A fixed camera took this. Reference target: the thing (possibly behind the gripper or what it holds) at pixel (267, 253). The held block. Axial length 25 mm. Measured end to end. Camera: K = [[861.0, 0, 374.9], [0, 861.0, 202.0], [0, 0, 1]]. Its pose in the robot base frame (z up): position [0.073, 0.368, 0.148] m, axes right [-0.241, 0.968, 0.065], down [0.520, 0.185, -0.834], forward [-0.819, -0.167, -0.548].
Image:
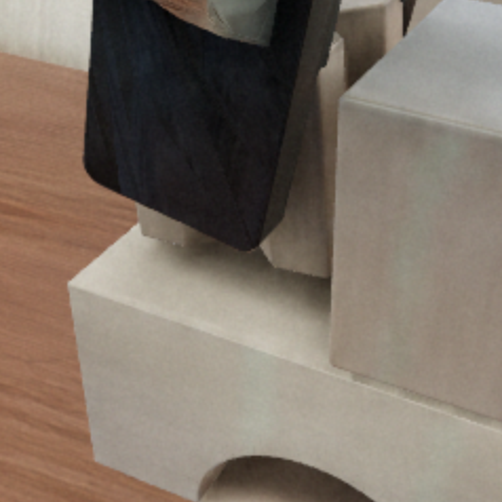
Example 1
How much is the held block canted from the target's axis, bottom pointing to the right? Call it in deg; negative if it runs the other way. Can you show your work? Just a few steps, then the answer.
Bottom at (279, 206)
10 mm back along its center line: (273, 132)
If it were straight, that would be at (279, 134)
The difference has a component of 6.4 px to the left
At about 8.71 px/mm, that's 6.4 / 8.71 = 0.7 mm
Its top leans asin(0.7 / 10) = 4° that way, so its bottom points to the right
=> +4
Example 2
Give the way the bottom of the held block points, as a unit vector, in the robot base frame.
[0.03, 0.09, -1.00]
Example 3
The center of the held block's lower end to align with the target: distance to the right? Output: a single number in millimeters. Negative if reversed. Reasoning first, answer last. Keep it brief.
Bottom at (279, 206), target at (267, 253)
Gap along the axis ≈ 2.4 mm
Pushed straight on, it lands at (279, 222)
Its miss has a component of 12.1 px to the right
Scale that way ≈ 8.39 px/mm
Offset = 12.1 / 8.39 = 1.4 mm
=> -1.4
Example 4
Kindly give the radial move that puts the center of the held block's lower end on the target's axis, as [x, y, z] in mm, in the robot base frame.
[6.5, 0.8, 0.0]
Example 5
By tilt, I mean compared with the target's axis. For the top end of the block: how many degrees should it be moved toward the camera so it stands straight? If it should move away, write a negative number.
+3°
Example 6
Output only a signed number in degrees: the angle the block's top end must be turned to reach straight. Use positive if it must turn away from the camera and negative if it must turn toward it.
-3
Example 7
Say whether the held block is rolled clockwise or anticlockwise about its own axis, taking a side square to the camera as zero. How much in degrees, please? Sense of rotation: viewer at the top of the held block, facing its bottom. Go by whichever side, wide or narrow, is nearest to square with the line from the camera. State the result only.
Clockwise, 30°
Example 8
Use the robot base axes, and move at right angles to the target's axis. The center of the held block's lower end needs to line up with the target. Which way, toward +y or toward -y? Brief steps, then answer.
Move to the right ≈ -1.4 mm, along [-0.34, 0.94, 0.00]
Move further from the camera ≈ -6.4 mm, along [-0.94, -0.34, 0.00]
y: -1.4 × 0.94 + -6.4 × -0.34 = 0.9 mm
=> +y
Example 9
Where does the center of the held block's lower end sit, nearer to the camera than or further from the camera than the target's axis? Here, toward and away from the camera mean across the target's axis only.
Further
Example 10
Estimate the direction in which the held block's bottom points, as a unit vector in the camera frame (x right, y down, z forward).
[0.01, 0.86, 0.51]
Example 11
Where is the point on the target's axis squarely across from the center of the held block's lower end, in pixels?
(267, 236)
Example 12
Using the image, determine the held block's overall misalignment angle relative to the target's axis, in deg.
5°
